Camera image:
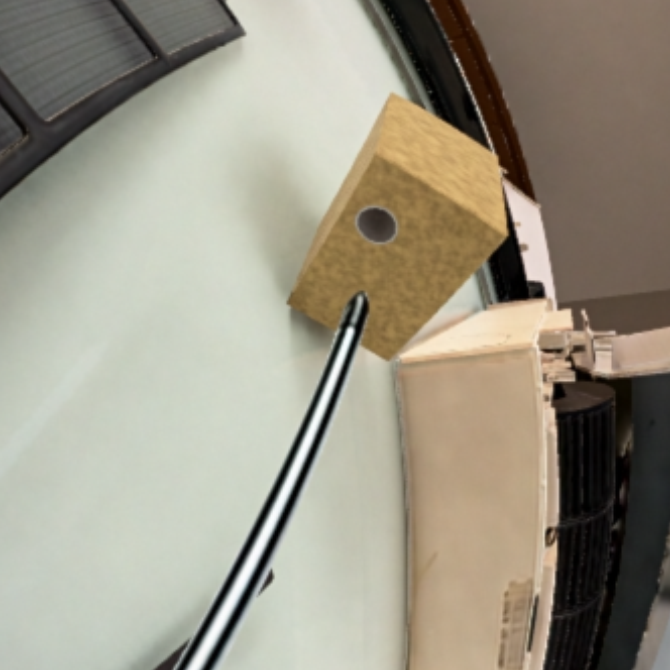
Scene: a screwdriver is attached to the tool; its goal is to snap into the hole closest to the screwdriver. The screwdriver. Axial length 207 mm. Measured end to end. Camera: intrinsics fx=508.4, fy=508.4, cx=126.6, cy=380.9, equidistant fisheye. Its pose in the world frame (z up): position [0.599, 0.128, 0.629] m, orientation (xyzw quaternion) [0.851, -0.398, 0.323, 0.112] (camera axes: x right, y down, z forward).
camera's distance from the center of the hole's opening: 14.0 cm

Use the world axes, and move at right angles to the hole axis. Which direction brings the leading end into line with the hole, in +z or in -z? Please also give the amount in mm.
-z, 4 mm
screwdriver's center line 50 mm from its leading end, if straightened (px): [290, 506]

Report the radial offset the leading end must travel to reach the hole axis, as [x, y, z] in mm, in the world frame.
[0.0, -4.2, -3.7]
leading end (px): [362, 293]

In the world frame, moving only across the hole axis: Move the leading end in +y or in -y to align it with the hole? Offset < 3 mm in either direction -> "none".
-y
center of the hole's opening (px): [377, 225]

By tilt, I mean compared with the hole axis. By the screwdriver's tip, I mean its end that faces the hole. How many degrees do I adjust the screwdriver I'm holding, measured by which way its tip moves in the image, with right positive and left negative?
-2°

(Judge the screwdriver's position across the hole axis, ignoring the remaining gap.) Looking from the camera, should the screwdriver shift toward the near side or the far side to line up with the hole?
Far side

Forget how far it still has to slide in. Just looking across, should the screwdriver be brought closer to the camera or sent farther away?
farther away

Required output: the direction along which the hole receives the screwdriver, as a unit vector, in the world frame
[1.00, 0.00, 0.00]

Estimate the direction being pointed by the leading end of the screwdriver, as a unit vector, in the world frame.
[0.99, -0.10, -0.03]
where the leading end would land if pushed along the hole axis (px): [383, 209]
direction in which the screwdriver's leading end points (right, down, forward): [0.51, -0.68, 0.53]

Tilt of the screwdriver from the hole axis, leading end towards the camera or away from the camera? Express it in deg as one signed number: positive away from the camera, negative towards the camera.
6

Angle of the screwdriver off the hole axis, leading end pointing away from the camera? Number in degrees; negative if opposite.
6
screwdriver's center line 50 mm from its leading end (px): [286, 488]
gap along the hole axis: 34 mm
